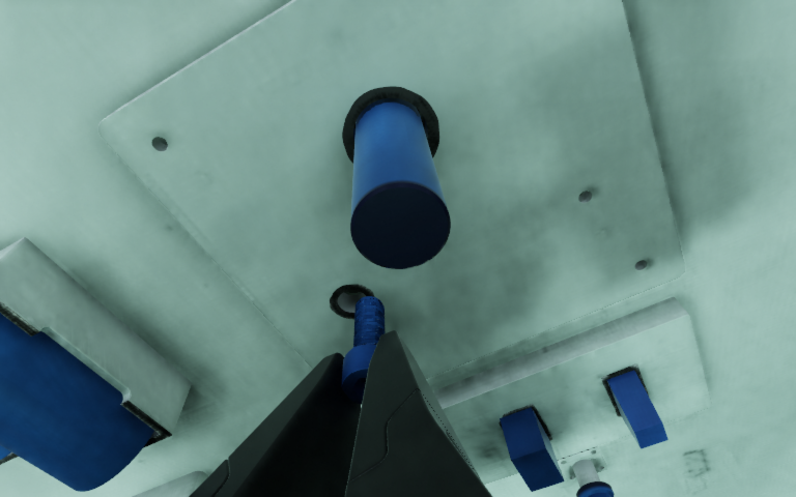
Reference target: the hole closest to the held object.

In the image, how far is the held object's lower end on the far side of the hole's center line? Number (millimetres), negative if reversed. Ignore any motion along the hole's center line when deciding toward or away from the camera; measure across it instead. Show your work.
Leading end at [369, 307], hole at [352, 302]
Gap along the axis ≈ 4.6 mm
Pushed straight in, it lands at [369, 296]
Its miss has a component of 5.6 px nearer to the camera
Scale that way ≈ 2.79 px/mm
Offset = 5.6 / 2.79 = 2.0 mm
Final answer: -2.0

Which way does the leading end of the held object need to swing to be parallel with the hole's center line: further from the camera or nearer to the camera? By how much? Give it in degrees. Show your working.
If it were straight, the held object would be seen about 40° from end-on
It's seen about 40° from end-on
Its rear end leans 40 - 40 = 0°
Final answer: 0°

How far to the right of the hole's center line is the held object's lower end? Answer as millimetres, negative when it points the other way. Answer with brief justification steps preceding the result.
Leading end at [369, 307], hole at [352, 302]
Gap along the axis ≈ 4.6 mm
Pushed straight in, it lands at [369, 296]
Its miss has a component of 16.9 px to the right
Scale that way ≈ 3.58 px/mm
Offset = 16.9 / 3.58 = 4.7 mm
Final answer: 4.7
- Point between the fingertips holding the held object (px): [372, 350]
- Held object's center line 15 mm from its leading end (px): [369, 347]
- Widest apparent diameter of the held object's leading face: 29 px
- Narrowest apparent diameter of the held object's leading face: 22 px
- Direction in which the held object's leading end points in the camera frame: [-0.04, -0.55, 0.83]
